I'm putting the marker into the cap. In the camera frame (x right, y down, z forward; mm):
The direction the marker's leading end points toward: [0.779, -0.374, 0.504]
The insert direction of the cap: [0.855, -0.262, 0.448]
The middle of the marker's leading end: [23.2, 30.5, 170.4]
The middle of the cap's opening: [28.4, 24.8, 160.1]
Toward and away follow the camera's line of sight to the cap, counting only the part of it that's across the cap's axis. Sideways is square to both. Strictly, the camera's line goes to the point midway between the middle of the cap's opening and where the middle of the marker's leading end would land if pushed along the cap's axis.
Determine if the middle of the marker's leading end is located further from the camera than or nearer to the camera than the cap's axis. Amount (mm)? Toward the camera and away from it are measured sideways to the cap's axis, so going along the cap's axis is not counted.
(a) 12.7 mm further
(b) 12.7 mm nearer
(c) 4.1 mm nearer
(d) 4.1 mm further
a
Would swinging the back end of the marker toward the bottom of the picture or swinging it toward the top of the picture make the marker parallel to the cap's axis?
up
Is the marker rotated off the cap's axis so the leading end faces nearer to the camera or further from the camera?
further
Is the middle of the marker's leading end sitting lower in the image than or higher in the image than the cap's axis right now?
lower
